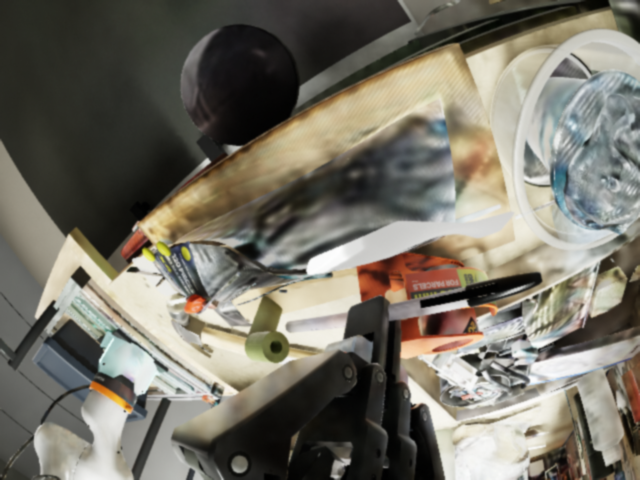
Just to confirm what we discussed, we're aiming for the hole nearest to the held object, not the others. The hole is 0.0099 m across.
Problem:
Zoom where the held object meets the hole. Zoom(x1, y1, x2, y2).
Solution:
zoom(230, 280, 330, 380)
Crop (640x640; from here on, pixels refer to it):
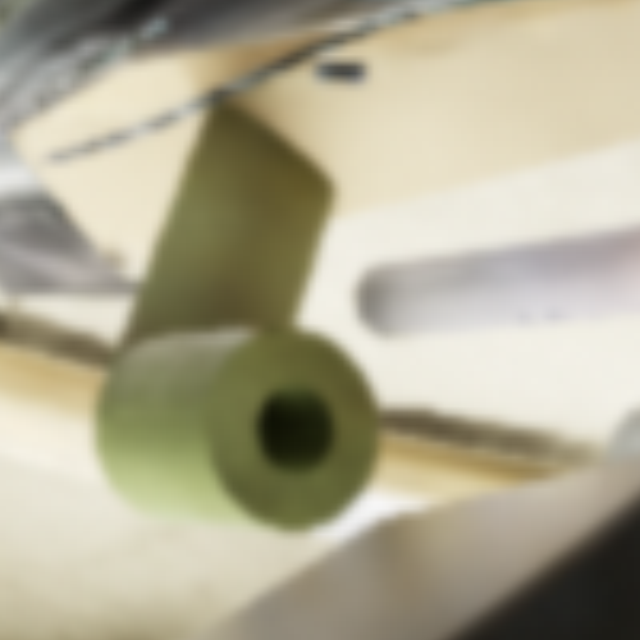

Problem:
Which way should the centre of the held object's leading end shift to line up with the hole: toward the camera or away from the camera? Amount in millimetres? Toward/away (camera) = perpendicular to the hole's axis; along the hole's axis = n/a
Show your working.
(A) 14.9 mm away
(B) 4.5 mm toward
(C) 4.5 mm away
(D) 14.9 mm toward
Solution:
Leading end at (383, 300), hole at (296, 429)
Gap along the axis ≈ 12.0 mm
Pushed straight in, it lands at (320, 307)
Its miss has a component of 34.4 px away from the camera
Scale that way ≈ 7.65 px/mm
Offset = 34.4 / 7.65 = 4.5 mm
Answer: B

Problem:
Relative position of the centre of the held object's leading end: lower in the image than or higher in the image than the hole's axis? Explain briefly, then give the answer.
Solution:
Leading end at (383, 300), hole at (296, 429)
Gap along the axis ≈ 12.0 mm
Pushed straight in, it lands at (320, 307)
Its miss has a component of 120.2 px up in the image
Scale that way ≈ 8.99 px/mm
Offset = 120.2 / 8.99 = 13.4 mm
Answer: Higher

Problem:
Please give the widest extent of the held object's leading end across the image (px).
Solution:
76 px

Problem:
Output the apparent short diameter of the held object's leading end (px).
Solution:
62 px

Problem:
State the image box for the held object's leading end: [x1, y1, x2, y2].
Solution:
[351, 262, 413, 338]

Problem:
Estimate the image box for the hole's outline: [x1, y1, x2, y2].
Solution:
[257, 385, 333, 474]

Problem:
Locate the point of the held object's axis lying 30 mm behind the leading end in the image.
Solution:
(572, 277)

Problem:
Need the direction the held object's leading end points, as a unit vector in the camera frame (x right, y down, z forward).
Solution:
[-0.67, 0.30, 0.68]

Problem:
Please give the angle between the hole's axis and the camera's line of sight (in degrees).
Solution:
32 deg

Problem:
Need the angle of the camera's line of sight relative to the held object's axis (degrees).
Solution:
36 deg

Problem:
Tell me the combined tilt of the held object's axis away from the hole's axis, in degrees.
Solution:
1 deg
